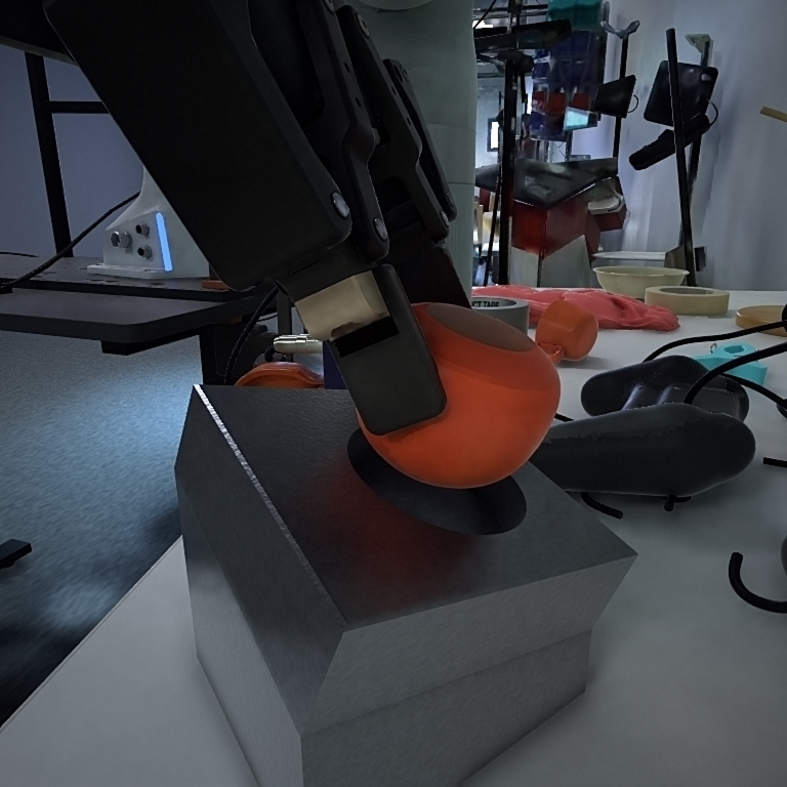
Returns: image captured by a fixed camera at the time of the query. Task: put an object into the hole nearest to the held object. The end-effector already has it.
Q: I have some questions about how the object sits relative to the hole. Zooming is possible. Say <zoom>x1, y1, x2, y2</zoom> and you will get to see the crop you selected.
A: <zoom>260, 220, 630, 590</zoom>
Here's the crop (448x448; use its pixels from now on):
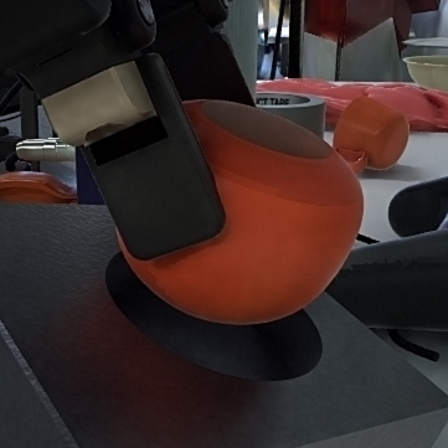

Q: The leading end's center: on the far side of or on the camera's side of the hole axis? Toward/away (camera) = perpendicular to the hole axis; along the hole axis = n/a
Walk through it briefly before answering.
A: Leading end at [202, 287], hole at [215, 304]
Gap along the axis ≈ 0.7 mm
Pushed straight in, it lands at [201, 289]
Its miss has a component of 7.7 px away from the camera
Scale that way ≈ 1.85 px/mm
Offset = 7.7 / 1.85 = 4.2 mm
=> Far side

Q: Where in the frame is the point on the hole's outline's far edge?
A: [232, 260]

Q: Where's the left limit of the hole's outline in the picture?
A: [110, 258]

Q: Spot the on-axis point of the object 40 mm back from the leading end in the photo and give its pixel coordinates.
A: [258, 142]

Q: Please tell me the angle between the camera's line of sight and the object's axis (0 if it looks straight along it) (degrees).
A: 62°

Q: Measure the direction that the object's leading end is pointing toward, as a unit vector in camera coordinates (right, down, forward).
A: [-0.30, 0.87, 0.39]

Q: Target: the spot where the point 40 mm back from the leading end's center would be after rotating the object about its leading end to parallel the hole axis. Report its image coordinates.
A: [262, 143]
